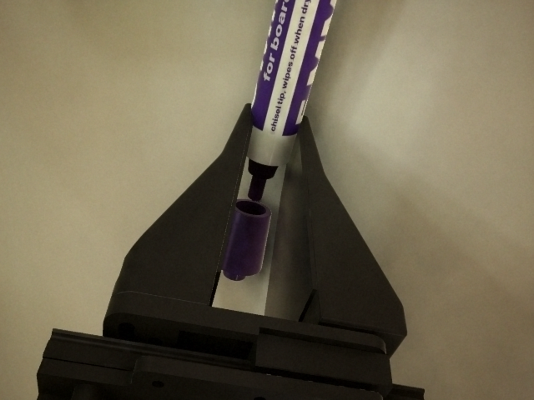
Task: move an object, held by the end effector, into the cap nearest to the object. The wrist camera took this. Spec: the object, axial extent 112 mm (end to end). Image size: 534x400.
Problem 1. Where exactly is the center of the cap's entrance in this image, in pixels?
[250, 207]
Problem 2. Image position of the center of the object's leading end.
[253, 201]
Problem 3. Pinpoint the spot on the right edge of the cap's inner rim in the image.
[266, 211]
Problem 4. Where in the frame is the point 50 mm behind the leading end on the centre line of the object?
[289, 64]
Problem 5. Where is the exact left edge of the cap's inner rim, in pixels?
[235, 203]
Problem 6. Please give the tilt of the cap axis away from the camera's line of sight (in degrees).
67 degrees
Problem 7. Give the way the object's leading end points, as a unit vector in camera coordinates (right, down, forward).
[-0.23, 0.82, 0.52]
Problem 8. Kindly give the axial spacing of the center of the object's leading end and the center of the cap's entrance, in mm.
4.0 mm
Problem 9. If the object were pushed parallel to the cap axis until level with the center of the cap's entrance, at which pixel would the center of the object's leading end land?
[250, 211]
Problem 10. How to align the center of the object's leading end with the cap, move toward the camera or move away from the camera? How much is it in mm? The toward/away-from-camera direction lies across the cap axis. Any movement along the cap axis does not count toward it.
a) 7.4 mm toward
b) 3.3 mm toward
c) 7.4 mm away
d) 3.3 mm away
d
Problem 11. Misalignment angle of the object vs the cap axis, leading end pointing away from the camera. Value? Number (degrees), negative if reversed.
10
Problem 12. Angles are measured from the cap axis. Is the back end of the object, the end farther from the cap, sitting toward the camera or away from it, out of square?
Toward the camera
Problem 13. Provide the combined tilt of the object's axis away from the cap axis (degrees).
10 degrees
